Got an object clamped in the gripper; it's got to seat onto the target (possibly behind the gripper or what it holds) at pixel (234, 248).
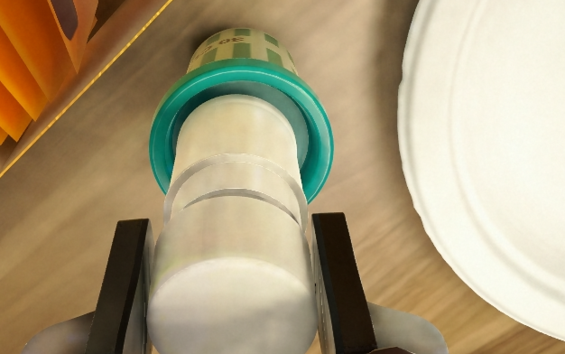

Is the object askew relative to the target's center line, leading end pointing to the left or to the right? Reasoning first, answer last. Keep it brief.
Leading end at [232, 259]
20 mm back along its center line: [232, 329]
If it were straight, that would be at [229, 323]
The difference has a component of 3.0 px to the right
At about 5.41 px/mm, that's 3.0 / 5.41 = 0.6 mm
Its back end leans asin(0.6 / 20) = 2° that way, so its leading end points to the left
=> Left

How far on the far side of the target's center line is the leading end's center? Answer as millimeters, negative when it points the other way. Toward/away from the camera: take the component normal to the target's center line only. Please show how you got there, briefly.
Leading end at [232, 259], target at [234, 248]
Gap along the axis ≈ 3.9 mm
Pushed straight on, it lands at [232, 248]
Its miss has a component of 0.2 px further from the camera
Scale that way ≈ 3.86 px/mm
Offset = 0.2 / 3.86 = 0.1 mm
=> 0.1

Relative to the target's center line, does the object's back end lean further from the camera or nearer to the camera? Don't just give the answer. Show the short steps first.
Leading end at [232, 259]
20 mm back along its center line: [232, 329]
If it were straight, that would be at [229, 323]
The difference has a component of 6.0 px further from the camera
At about 4.21 px/mm, that's 6.0 / 4.21 = 1.4 mm
Its back end leans asin(1.4 / 20) = 4° that way, so its leading end points nearer to the camera
=> Further

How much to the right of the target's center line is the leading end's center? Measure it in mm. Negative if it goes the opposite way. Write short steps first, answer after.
Leading end at [232, 259], target at [234, 248]
Gap along the axis ≈ 3.9 mm
Pushed straight on, it lands at [232, 248]
Its miss has a component of 2.3 px to the left
Scale that way ≈ 4.67 px/mm
Offset = 2.3 / 4.67 = 0.5 mm
=> -0.5
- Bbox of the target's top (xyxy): [166, 188, 304, 303]
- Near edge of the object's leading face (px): [234, 194]
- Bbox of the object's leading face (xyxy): [154, 195, 309, 316]
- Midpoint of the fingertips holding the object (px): [232, 247]
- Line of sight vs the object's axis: 40°
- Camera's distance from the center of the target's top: 15.5 cm
